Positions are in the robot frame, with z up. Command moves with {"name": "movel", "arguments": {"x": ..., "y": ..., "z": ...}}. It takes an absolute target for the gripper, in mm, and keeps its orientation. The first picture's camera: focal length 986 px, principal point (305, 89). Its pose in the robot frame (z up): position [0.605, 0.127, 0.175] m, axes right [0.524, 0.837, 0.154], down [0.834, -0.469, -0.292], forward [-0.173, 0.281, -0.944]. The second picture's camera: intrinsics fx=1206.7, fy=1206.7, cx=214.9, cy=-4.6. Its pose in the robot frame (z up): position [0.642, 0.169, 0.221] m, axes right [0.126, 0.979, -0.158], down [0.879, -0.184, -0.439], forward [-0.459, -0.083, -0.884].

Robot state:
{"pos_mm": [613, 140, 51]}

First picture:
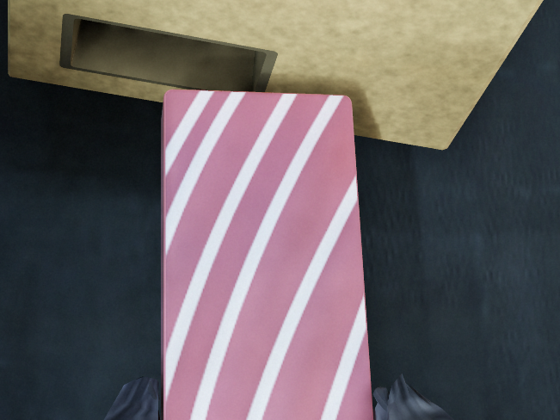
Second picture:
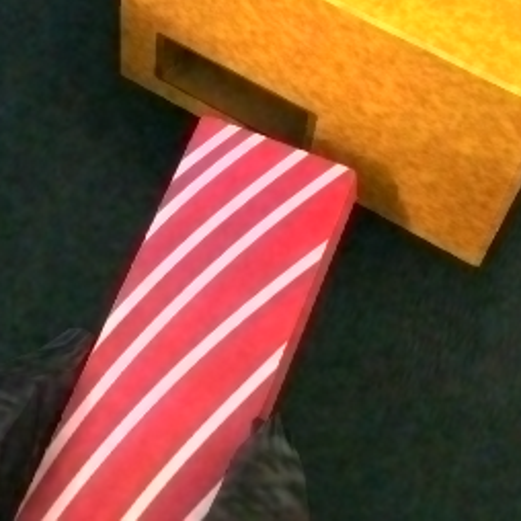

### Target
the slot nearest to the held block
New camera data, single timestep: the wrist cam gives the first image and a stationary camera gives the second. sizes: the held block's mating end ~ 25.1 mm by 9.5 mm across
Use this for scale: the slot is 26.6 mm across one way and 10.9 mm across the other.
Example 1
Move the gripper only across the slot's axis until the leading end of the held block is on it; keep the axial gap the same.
{"name": "movel", "arguments": {"x": 606, "y": 130, "z": 49}}

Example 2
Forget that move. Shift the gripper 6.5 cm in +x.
{"name": "movel", "arguments": {"x": 678, "y": 140, "z": 51}}
